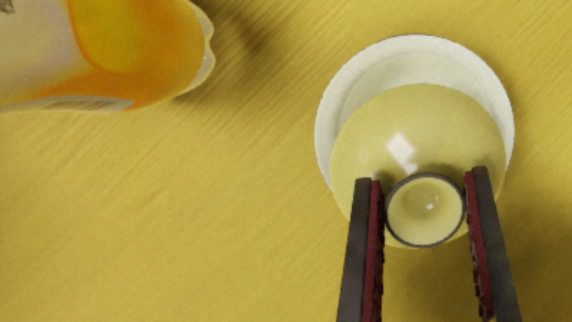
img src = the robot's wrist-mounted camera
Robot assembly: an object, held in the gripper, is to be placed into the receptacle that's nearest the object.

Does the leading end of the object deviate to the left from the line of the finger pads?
Yes
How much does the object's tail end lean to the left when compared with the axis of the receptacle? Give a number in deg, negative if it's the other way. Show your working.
Leading end at (421, 168)
30 mm back along its center line: (425, 210)
If it were straight, that would be at (422, 196)
The difference has a component of 2.8 px to the right
At about 2.97 px/mm, that's 2.8 / 2.97 = 0.9 mm
Its tail end leans asin(0.9 / 30) = 2° that way, so its leading end points to the left
Answer: -2
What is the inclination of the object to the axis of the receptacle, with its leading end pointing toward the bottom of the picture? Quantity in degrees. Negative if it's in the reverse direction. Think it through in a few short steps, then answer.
Leading end at (421, 168)
30 mm back along its center line: (425, 210)
If it were straight, that would be at (422, 196)
The difference has a component of 13.8 px toward the bottom of the picture
At about 2.94 px/mm, that's 13.8 / 2.94 = 4.7 mm
Its tail end leans asin(4.7 / 30) = 9° that way, so its leading end points toward the top of the picture
Answer: -9
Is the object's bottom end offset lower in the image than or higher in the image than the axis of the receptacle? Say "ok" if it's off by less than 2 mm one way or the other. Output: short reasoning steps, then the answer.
Leading end at (421, 168), receptacle at (417, 133)
Gap along the axis ≈ 7.8 mm
Pushed straight in, it lands at (420, 162)
Its miss has a component of 28.9 px toward the bottom of the picture
Scale that way ≈ 2.2 px/mm
Offset = 28.9 / 2.2 = 13.1 mm
Answer: Lower
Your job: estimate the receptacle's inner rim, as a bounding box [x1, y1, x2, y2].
[318, 37, 510, 227]
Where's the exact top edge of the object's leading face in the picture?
(421, 82)
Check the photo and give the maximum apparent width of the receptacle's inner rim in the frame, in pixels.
194 px
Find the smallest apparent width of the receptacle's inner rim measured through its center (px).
188 px
